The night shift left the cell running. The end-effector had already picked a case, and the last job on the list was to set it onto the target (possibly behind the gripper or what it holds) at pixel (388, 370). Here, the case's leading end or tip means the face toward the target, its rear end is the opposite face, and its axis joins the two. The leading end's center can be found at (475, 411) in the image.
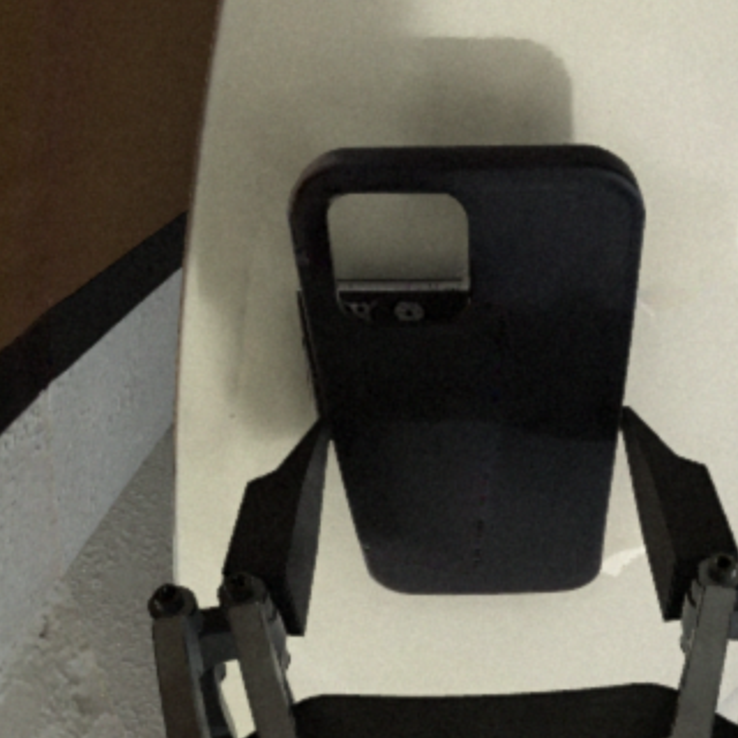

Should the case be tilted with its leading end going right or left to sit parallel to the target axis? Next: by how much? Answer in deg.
right, 7°

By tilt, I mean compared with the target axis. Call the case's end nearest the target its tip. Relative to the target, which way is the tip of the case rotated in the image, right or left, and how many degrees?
Left, 7 degrees

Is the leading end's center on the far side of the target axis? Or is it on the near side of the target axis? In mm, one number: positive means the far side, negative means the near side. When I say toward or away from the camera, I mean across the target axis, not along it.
-6.5

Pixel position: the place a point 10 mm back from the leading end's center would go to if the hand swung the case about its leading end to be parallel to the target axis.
(473, 432)

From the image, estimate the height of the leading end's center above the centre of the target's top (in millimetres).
22.9 mm

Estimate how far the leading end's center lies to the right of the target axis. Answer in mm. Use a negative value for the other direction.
26.1

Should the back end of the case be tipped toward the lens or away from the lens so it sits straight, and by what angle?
Toward the lens, 14°

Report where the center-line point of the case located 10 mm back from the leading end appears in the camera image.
(476, 440)

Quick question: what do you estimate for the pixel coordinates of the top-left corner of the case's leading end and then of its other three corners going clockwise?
(285, 148), (639, 136), (595, 560), (377, 567)

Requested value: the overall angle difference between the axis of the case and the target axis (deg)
15°
